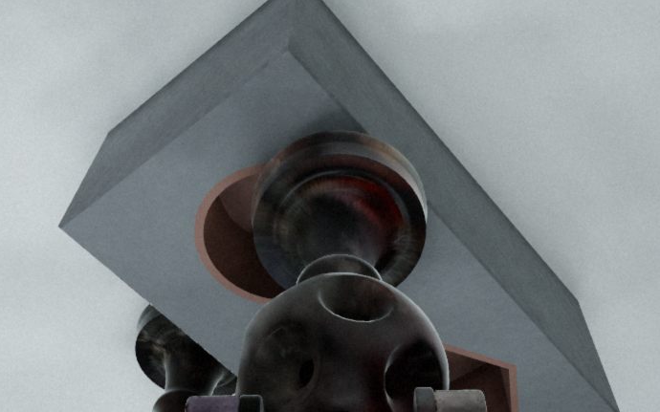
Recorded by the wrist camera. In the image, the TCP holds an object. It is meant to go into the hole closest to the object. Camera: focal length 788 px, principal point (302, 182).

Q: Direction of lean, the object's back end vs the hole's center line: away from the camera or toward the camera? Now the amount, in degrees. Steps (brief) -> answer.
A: Leading end at (338, 208)
30 mm back along its center line: (341, 306)
If it were straight, that would be at (336, 326)
The difference has a component of 19.5 px toward the camera
At about 5.38 px/mm, that's 19.5 / 5.38 = 3.6 mm
Its back end leans asin(3.6 / 30) = 7° that way, so its leading end points away from the camera
So: Toward, 7 degrees
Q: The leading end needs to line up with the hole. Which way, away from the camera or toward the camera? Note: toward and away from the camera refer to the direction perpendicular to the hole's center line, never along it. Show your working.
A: Leading end at (338, 208), hole at (282, 239)
Gap along the axis ≈ 9.6 mm
Pushed straight in, it lands at (338, 180)
Its miss has a component of 62.7 px toward the camera
Scale that way ≈ 4.37 px/mm
Offset = 62.7 / 4.37 = 14.3 mm
So: Away
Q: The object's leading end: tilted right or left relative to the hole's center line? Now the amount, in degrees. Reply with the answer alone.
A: Left, 1 degree
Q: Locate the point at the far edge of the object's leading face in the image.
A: (332, 282)
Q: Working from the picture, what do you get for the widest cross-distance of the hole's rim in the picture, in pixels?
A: 159 px
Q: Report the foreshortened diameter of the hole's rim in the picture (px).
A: 128 px
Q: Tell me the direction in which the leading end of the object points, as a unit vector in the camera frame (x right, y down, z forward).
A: [0.03, -0.42, 0.91]
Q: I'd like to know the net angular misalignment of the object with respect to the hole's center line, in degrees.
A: 7 degrees
